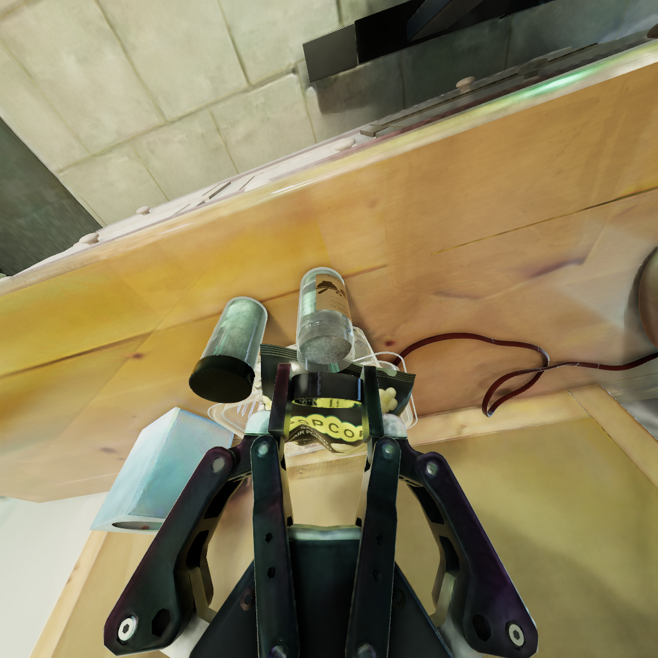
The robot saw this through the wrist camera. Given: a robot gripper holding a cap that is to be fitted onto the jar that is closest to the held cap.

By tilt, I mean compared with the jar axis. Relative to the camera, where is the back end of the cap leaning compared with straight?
Away from the camera

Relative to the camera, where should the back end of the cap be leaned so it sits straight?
Toward the camera

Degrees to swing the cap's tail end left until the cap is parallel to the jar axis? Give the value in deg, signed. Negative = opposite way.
-6

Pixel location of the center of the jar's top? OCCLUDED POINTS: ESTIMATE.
[325, 347]

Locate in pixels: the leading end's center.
[327, 381]

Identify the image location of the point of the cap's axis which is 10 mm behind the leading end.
[327, 398]

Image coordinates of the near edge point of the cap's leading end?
[325, 371]

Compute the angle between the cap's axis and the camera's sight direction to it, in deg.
78 deg

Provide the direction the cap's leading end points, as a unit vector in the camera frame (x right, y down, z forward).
[0.05, -0.90, 0.42]

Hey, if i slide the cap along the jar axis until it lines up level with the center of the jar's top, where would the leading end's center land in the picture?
[325, 347]
